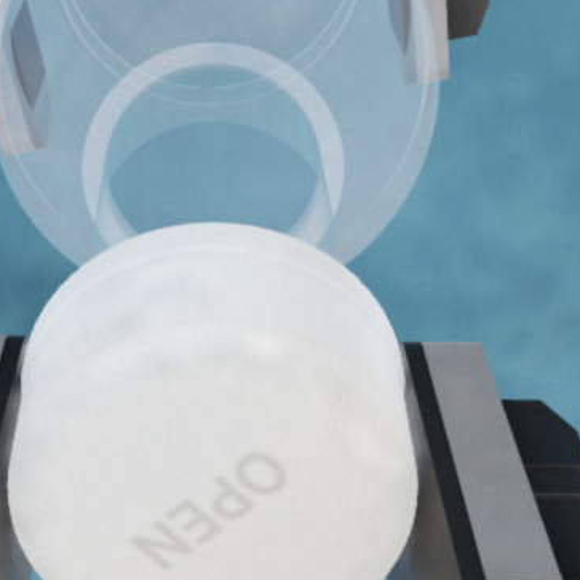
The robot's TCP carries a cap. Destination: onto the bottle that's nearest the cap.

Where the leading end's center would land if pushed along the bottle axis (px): [211, 200]
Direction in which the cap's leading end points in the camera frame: [0.03, -0.60, 0.80]
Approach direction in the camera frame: [0.03, -0.50, 0.86]
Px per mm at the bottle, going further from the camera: 8.4
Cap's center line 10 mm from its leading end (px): [211, 459]
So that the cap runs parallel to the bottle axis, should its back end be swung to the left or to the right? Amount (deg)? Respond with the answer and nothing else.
0°
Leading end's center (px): [211, 391]
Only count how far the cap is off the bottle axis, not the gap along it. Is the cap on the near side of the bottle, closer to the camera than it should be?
No
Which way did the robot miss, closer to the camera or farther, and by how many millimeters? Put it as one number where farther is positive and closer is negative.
+2.8 mm
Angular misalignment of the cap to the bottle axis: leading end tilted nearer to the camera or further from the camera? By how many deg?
7° nearer
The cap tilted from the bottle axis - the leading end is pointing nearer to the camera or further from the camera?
Nearer
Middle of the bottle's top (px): [211, 177]
